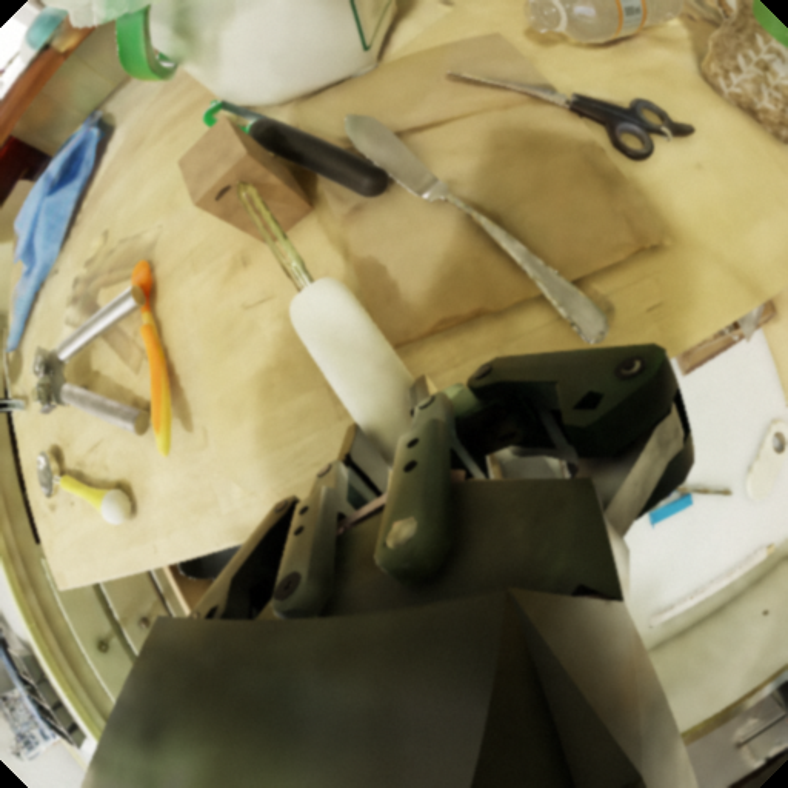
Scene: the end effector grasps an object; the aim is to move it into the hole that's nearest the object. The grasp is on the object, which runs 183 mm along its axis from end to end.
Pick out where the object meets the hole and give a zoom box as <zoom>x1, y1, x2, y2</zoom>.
<zoom>150, 100, 310, 260</zoom>
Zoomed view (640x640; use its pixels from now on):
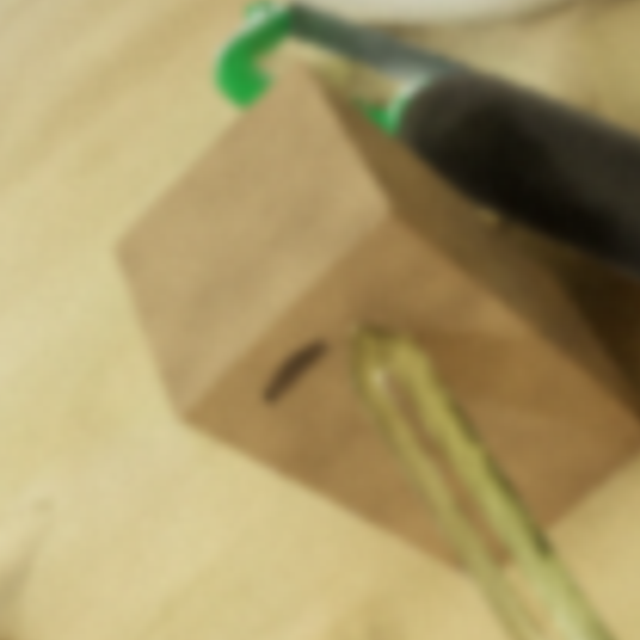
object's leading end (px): [354, 327]
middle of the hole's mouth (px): [292, 369]
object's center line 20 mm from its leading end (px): [425, 434]
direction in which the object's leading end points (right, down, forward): [-0.56, -0.83, -0.05]
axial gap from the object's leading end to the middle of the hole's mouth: 3.5 mm
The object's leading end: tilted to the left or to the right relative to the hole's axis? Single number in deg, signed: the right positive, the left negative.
-4
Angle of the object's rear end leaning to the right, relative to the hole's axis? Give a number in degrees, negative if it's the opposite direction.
4
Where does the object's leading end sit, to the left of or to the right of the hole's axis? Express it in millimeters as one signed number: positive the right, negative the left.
9.0
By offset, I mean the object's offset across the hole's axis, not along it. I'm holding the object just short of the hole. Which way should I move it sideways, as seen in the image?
Left.
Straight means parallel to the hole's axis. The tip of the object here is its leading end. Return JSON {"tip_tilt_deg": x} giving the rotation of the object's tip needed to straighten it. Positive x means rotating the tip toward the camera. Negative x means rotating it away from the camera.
{"tip_tilt_deg": -11}
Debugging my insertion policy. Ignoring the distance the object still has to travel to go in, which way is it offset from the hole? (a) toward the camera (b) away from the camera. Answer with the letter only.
a
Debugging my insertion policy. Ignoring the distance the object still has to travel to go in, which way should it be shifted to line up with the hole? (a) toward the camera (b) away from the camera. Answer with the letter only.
b
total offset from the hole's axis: 10.0 mm
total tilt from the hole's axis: 12°
